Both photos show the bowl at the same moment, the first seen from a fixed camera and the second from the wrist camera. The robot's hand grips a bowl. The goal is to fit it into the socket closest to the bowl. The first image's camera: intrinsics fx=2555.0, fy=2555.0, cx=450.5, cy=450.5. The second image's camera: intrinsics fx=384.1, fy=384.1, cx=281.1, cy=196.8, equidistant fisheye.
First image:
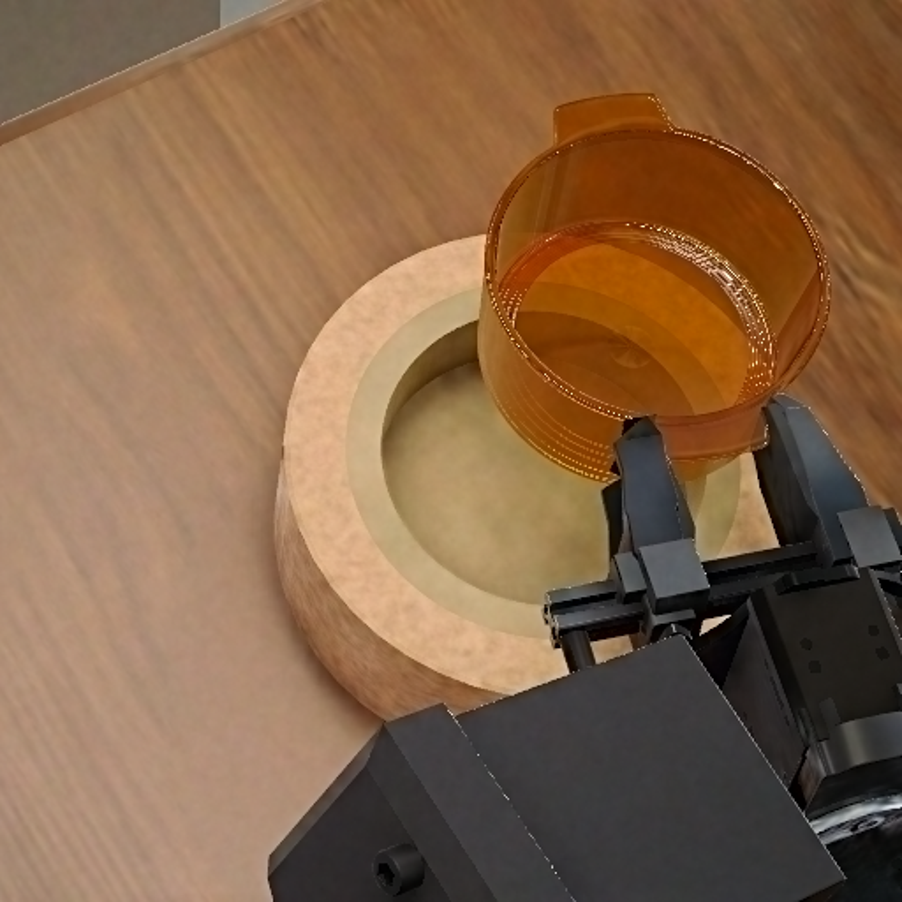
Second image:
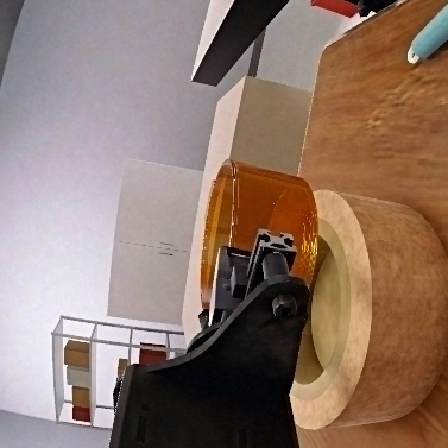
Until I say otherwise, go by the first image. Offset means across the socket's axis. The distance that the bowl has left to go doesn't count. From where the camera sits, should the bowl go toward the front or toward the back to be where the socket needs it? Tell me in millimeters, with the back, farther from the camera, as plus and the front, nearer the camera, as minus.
-29.7 mm

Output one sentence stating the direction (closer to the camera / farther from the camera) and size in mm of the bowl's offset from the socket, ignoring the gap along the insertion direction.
The bowl is 29.7 mm farther from the camera.

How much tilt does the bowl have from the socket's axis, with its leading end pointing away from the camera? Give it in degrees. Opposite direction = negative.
0.0

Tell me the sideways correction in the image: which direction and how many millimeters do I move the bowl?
Left, 11.6 mm

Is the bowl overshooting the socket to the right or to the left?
right
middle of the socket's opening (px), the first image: x=544, y=454
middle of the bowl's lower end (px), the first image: x=629, y=350
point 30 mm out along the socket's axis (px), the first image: x=563, y=399
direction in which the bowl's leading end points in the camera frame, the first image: [-0.11, 0.45, 0.89]
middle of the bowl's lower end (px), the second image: x=287, y=248
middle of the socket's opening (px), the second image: x=303, y=308
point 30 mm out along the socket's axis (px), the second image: x=250, y=305
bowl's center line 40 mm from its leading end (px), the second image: x=214, y=239
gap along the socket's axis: 12.0 mm
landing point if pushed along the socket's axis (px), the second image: x=307, y=251
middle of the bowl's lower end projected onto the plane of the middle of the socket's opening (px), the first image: x=621, y=373
